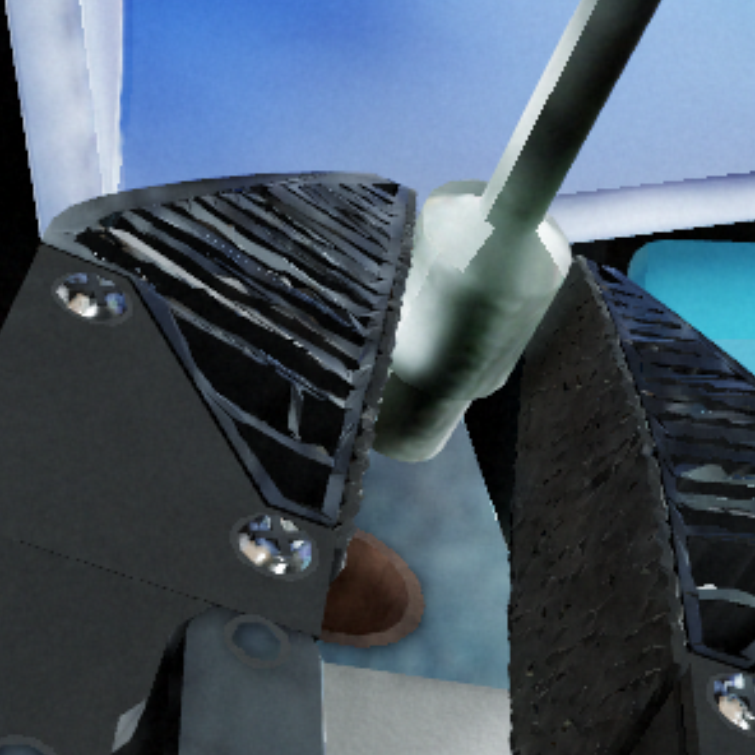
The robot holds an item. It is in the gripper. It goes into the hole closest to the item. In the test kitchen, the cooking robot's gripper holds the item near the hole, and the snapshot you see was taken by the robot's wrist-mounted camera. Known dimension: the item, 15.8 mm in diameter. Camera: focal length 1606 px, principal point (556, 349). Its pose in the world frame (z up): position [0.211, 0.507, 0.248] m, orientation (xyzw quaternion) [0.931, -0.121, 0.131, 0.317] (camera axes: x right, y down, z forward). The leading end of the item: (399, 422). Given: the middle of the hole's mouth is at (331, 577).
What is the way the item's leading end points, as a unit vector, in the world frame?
[-0.46, -0.85, -0.26]

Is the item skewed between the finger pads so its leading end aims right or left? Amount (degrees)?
Right, 1°

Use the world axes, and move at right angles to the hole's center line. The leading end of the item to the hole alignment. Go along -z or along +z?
+z

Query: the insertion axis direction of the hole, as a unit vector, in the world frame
[-0.56, -0.83, 0.00]

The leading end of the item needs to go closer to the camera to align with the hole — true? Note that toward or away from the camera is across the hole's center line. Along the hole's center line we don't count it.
Yes

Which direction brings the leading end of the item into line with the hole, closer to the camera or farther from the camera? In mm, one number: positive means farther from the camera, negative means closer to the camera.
-3.3

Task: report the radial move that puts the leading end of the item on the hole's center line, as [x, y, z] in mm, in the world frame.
[-1.1, 0.8, 3.0]

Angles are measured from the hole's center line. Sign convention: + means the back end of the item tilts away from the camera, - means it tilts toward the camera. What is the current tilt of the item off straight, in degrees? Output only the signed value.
-16

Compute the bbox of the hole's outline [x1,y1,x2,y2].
[251, 523, 408, 635]

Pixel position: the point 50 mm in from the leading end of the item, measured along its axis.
(577, 83)

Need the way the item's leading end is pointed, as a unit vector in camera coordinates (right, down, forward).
[-0.39, 0.65, 0.65]

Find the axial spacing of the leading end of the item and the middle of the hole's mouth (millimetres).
20.5 mm

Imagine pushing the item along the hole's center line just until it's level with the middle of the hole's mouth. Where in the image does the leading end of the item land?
(336, 561)
